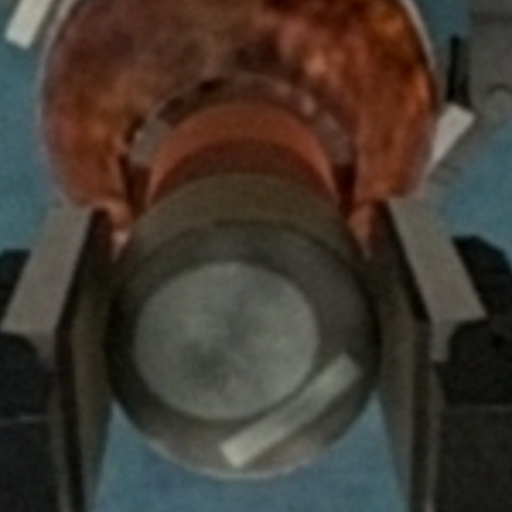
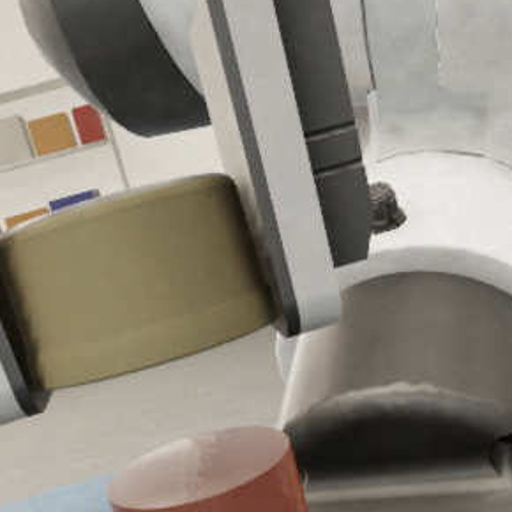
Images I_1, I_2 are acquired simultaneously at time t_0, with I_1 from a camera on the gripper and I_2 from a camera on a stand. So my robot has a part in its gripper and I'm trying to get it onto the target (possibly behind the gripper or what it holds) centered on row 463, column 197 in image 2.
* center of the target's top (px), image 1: x=242, y=231
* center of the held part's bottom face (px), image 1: x=241, y=301
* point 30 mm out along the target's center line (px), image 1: x=248, y=332
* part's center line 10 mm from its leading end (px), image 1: x=243, y=331
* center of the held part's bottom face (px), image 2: x=158, y=351
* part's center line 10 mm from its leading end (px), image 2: x=134, y=271
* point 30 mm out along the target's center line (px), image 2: x=129, y=239
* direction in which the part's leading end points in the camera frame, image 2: [0.27, 0.94, 0.20]
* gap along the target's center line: 16 mm
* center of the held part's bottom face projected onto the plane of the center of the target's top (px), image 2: x=195, y=471
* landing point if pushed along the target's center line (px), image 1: x=239, y=250

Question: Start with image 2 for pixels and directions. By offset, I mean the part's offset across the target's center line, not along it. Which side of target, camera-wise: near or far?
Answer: Near.

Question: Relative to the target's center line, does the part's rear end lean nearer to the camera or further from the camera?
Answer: further

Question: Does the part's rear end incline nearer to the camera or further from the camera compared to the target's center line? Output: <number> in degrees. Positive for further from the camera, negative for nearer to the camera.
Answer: +5
